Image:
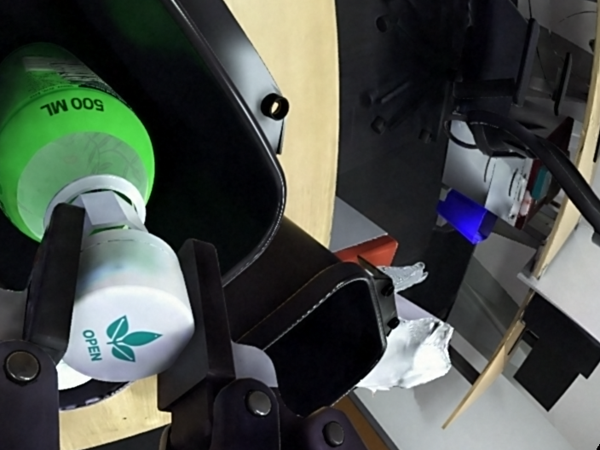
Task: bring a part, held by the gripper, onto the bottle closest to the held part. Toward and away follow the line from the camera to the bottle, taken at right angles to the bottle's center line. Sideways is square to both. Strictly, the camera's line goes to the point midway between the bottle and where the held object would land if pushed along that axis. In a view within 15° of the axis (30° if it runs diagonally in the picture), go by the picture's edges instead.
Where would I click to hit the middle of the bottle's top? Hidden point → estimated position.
[110, 257]
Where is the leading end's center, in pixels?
[119, 278]
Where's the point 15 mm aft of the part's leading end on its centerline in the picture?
[122, 322]
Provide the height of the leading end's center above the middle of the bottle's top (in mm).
12
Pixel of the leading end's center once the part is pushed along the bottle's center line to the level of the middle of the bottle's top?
[107, 250]
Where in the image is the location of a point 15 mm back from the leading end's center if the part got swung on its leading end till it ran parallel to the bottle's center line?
[137, 320]
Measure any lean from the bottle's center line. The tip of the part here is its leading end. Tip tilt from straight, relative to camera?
4° away from the camera.
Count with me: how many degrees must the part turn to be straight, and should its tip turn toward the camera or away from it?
4 degrees, toward the camera.
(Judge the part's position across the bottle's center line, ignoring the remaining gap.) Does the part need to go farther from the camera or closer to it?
Farther from the camera, by 3 mm.
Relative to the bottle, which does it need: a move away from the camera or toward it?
away
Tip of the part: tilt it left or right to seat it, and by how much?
Left by 11°
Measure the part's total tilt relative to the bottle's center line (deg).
12
